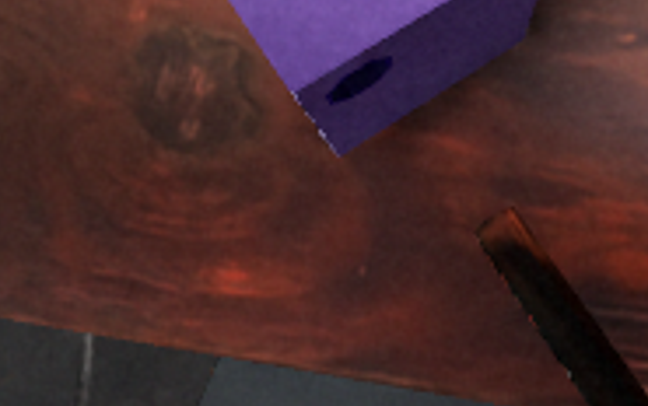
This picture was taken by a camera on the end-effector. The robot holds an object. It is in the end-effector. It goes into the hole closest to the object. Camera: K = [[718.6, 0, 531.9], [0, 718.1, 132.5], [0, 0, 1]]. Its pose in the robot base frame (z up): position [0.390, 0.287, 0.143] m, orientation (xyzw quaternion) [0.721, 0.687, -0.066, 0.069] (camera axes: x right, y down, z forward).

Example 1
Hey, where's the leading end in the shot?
(494, 222)

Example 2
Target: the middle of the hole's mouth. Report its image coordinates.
(360, 80)

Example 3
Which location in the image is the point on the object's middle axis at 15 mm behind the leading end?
(551, 304)

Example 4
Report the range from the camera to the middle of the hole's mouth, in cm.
10.8 cm

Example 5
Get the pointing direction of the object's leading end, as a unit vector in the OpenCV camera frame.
[-0.57, -0.75, 0.34]

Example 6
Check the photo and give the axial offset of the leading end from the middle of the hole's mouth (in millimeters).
28

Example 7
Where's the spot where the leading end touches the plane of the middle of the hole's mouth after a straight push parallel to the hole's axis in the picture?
(392, 76)

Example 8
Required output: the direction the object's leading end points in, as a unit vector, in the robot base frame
[-0.77, -0.59, -0.24]

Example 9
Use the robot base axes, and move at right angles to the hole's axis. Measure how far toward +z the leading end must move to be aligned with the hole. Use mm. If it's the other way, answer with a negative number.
8

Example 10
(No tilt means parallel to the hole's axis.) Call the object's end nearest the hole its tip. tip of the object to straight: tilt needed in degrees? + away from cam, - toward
-14°

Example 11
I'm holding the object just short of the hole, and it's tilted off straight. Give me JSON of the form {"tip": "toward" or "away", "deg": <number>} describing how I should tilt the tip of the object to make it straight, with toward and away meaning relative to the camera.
{"tip": "toward", "deg": 14}

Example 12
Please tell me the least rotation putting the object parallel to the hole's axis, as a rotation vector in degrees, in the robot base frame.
[-8, 12, -4]

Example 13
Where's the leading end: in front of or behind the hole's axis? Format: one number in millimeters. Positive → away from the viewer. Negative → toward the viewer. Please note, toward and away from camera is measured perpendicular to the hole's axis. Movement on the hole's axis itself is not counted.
7

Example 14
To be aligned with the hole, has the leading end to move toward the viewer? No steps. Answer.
Yes

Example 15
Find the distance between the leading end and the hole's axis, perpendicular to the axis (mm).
8
